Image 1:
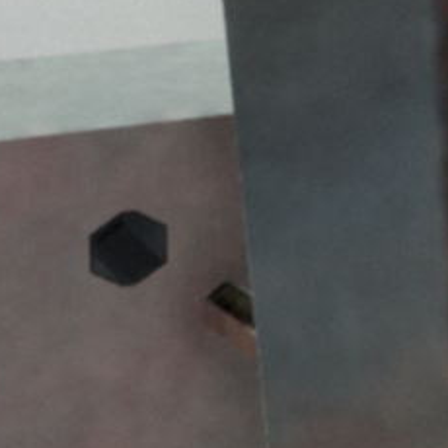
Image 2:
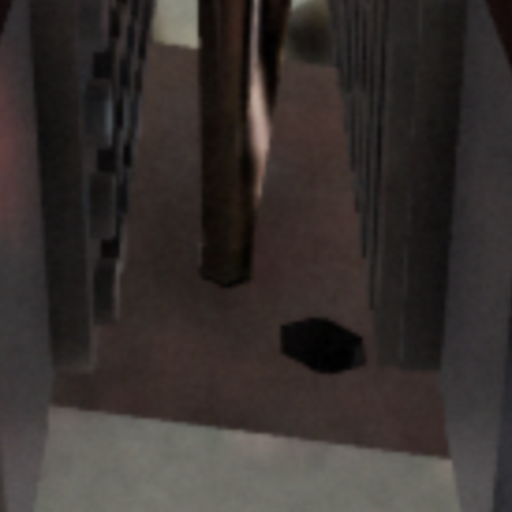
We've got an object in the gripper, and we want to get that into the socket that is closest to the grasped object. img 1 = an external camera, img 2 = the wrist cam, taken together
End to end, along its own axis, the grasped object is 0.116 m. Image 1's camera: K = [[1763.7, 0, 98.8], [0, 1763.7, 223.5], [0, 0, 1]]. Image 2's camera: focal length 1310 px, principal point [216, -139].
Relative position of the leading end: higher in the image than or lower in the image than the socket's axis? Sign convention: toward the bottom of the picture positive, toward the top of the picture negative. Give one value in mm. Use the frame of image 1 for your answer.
6.3
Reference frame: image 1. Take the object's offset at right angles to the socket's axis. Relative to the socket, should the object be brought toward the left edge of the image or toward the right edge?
It should be brought toward the left edge.
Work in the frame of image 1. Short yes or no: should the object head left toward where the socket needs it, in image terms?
Yes
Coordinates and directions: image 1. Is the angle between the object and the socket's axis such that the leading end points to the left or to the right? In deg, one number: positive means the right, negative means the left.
-7.0
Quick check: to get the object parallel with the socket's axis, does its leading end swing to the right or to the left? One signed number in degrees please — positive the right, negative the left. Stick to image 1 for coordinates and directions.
7.0
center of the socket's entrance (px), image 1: [128, 248]
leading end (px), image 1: [226, 307]
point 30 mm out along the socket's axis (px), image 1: [260, 366]
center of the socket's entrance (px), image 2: [322, 345]
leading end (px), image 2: [225, 271]
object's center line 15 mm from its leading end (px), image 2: [231, 130]
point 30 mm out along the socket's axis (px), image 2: [387, 48]
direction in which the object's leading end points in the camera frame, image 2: [-0.03, 0.94, 0.33]
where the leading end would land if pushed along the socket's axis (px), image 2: [223, 284]
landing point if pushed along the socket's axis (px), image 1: [220, 302]
